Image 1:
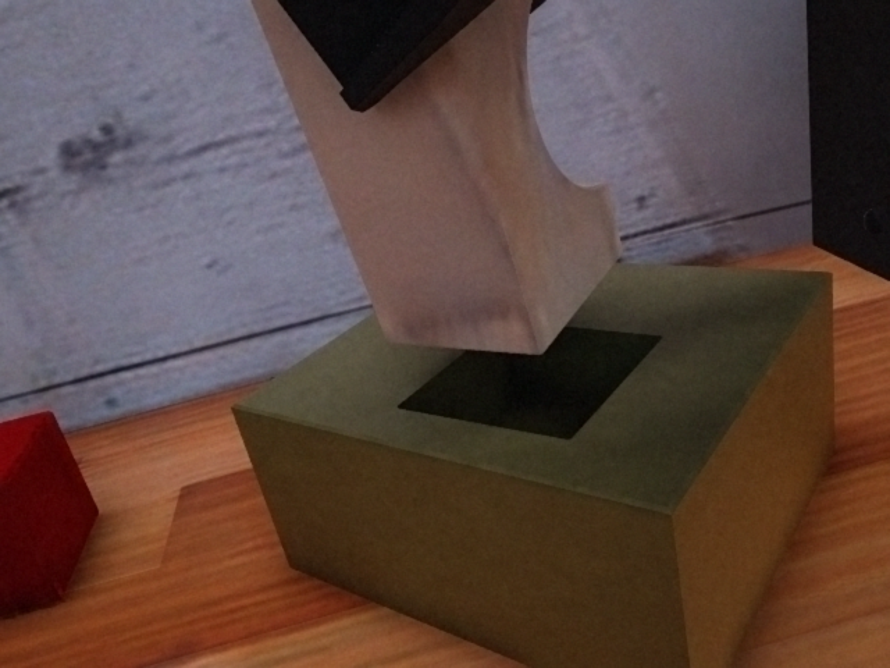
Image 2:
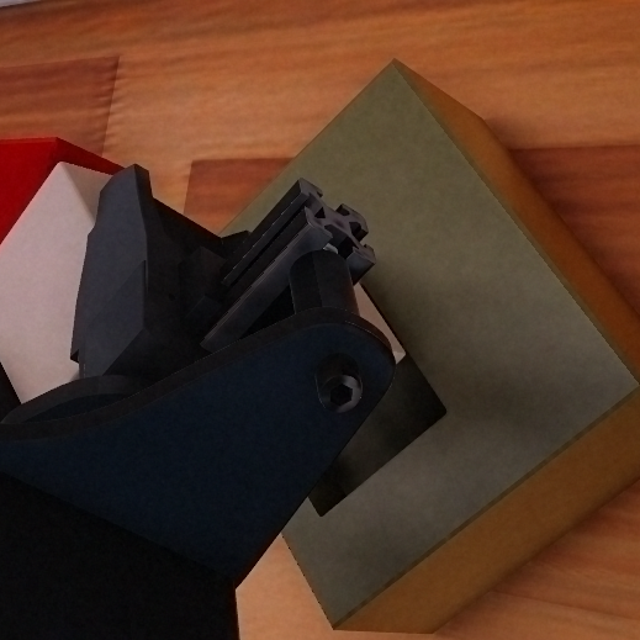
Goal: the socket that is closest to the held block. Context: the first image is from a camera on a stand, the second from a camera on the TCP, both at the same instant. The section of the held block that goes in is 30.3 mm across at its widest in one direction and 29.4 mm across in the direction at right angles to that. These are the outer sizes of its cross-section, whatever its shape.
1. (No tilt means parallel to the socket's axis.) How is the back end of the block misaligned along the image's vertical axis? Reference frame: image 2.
Tilted down

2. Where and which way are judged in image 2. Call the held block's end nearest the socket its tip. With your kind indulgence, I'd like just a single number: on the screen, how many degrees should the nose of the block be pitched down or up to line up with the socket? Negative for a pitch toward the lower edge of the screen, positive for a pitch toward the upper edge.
-6°

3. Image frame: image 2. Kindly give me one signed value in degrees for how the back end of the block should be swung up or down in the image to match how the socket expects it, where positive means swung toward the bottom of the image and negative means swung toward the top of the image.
-6°

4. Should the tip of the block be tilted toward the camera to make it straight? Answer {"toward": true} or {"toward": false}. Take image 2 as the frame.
{"toward": false}

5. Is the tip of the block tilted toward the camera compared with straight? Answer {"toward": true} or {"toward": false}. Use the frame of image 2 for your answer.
{"toward": true}

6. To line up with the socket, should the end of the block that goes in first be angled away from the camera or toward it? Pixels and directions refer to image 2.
away

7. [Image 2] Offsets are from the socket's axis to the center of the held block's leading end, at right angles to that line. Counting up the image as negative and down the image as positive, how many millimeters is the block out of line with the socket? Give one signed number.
-7.5 mm

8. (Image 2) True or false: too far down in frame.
False
